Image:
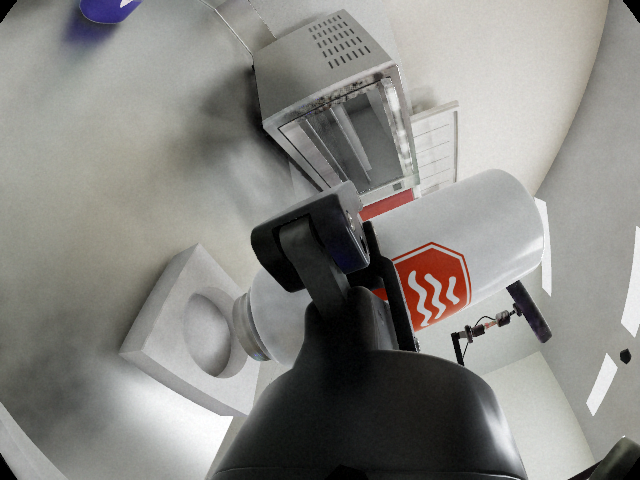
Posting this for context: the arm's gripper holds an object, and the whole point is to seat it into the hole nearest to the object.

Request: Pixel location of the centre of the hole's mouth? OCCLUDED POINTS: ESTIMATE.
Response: (219, 331)

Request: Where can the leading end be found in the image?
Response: (252, 328)

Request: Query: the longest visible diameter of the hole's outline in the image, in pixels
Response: 94 px

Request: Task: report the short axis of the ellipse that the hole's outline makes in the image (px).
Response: 64 px

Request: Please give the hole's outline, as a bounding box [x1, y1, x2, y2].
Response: [182, 286, 249, 378]

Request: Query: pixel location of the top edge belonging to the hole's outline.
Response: (208, 286)

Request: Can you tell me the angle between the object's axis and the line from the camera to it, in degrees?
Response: 63°

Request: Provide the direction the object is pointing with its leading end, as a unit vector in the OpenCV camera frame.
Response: [-0.91, 0.39, 0.12]

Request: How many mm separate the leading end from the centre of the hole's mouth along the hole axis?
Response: 22.2 mm

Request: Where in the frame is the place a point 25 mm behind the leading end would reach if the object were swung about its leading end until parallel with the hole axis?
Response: (277, 322)

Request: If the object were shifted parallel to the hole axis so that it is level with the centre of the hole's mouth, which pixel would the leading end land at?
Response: (232, 333)

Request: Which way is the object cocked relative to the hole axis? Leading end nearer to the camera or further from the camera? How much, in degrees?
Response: nearer, 10°

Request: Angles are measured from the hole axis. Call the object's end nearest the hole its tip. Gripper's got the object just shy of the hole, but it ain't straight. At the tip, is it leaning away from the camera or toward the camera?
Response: Toward

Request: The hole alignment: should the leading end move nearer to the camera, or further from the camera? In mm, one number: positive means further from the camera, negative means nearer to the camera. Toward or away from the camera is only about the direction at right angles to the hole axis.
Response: -16.2

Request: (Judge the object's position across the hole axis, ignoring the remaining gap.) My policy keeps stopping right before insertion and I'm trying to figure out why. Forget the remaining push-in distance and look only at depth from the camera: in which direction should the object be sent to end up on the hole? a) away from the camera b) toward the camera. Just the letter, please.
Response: b

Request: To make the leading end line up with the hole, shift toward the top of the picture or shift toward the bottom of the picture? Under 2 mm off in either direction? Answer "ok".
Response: up

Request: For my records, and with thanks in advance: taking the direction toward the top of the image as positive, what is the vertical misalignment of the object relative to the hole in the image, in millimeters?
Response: -3.6 mm

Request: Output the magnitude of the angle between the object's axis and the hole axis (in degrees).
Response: 10°
